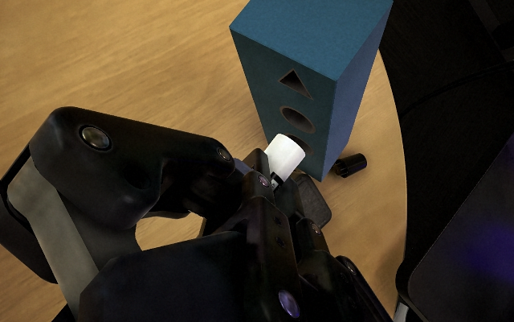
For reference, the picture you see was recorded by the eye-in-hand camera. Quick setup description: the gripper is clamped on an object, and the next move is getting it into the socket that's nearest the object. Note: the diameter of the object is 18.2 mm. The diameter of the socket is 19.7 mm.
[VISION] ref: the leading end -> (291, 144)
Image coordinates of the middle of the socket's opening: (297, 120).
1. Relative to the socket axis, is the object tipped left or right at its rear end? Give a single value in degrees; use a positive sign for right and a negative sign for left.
-3.0
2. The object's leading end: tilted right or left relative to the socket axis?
right
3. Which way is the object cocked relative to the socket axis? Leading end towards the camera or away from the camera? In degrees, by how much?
2.2 deg towards
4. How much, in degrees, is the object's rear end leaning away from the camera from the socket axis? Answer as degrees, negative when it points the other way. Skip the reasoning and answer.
2.2
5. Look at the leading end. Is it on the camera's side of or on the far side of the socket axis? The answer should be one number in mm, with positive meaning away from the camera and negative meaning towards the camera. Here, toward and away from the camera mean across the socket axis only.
-4.2
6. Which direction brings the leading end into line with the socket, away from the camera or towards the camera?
away
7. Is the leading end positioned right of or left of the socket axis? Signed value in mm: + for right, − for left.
5.1
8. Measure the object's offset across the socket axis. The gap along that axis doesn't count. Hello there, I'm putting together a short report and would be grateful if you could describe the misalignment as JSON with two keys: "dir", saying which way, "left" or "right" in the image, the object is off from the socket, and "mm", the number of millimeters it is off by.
{"dir": "right", "mm": 5.1}
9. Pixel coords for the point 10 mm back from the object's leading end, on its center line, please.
(279, 159)
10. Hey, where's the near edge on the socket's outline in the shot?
(301, 114)
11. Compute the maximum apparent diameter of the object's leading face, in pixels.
35
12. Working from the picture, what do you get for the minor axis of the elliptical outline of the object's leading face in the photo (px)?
9
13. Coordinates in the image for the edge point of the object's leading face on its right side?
(305, 155)
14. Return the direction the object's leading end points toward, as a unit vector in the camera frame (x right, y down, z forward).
[0.62, -0.77, 0.13]
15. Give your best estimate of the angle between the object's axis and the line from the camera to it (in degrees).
76.1
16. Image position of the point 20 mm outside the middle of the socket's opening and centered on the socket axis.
(276, 149)
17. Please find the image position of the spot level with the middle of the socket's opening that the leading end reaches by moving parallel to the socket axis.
(306, 123)
